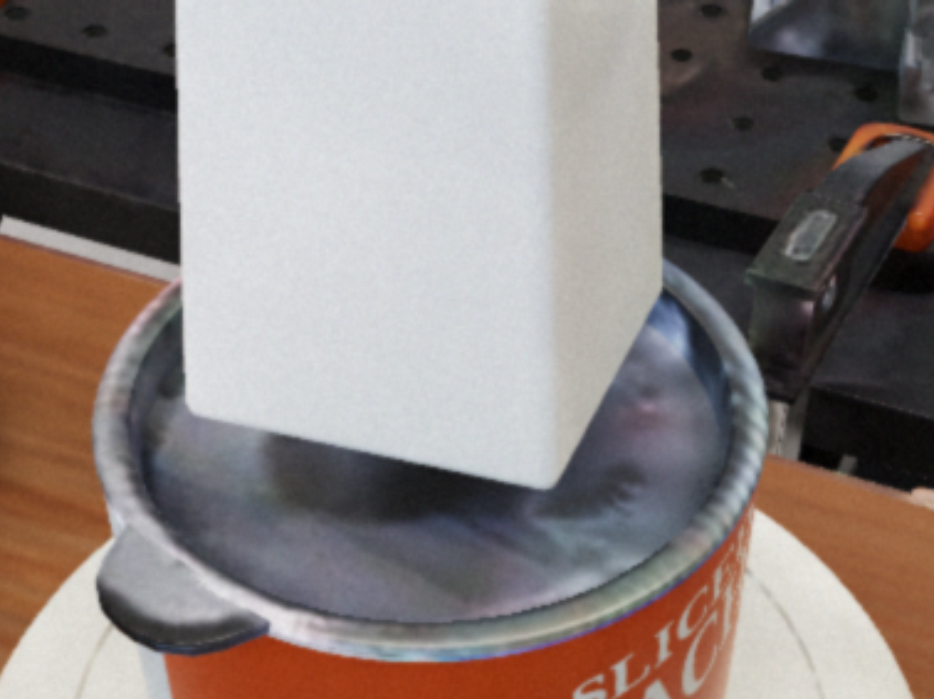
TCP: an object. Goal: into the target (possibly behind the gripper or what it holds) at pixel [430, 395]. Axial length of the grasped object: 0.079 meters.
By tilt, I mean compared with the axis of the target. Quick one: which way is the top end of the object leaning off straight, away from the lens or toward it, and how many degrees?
Away from the lens, 6.8°
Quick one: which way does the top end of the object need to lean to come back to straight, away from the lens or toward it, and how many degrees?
Toward the lens, 6.8°
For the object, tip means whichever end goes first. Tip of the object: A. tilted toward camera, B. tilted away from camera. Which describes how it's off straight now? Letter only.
A
